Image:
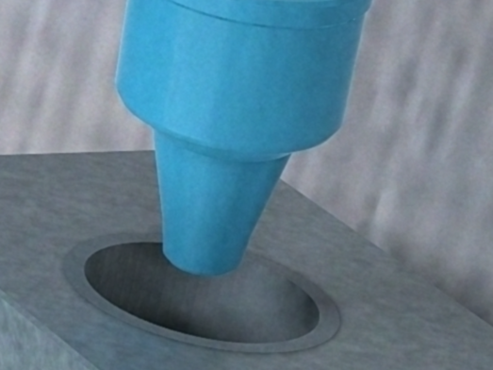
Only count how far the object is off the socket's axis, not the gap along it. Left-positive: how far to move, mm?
-1.2 mm

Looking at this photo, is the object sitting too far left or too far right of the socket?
It's sitting too far left.

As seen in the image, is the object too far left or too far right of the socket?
Too far left

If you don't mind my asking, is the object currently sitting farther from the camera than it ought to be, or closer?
closer

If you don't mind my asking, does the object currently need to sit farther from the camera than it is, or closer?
farther

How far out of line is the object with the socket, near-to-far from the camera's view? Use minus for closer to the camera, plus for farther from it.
-1.6 mm

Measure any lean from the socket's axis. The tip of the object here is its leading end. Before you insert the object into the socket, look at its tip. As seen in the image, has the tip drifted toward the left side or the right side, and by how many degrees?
The right side, 3 degrees

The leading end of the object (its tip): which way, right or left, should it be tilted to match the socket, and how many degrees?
Left, 3°

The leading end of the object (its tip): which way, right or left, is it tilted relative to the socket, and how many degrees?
Right, 3°

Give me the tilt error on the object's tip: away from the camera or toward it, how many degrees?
Away from the camera, 4°
